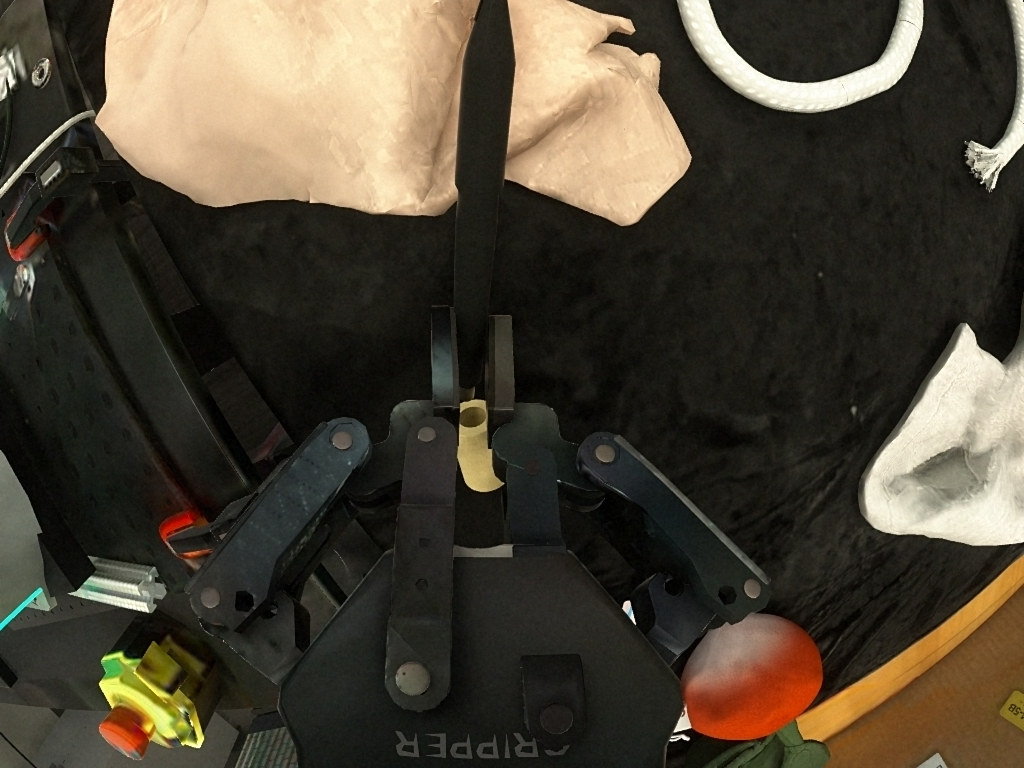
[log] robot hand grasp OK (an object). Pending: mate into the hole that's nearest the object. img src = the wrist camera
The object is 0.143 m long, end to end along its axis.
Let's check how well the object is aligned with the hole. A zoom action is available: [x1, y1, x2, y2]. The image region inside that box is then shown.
[390, 300, 570, 480]
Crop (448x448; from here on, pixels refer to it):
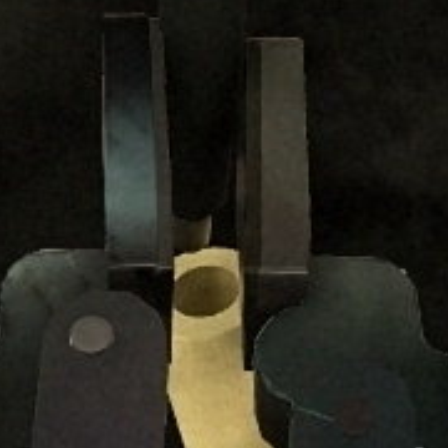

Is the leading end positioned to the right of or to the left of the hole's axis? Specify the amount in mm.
Left, 0.1 mm

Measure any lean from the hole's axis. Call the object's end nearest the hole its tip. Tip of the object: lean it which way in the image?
Right

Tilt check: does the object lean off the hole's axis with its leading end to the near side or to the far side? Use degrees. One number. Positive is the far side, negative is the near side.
21

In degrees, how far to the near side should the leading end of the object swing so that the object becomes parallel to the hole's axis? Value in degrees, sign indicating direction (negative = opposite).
21

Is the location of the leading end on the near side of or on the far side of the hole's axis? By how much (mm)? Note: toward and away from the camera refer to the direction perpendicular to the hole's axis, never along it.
Near side, 0.6 mm

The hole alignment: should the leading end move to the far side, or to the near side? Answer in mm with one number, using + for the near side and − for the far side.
-0.6

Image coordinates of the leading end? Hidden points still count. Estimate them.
(189, 234)

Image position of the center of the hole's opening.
(204, 291)

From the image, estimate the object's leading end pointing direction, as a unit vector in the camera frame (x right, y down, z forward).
[-0.10, 0.51, 0.85]

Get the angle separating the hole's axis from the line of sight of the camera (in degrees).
47 deg

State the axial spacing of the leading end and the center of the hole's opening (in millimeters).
12.3 mm

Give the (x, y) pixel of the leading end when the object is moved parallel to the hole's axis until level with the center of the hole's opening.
(204, 293)
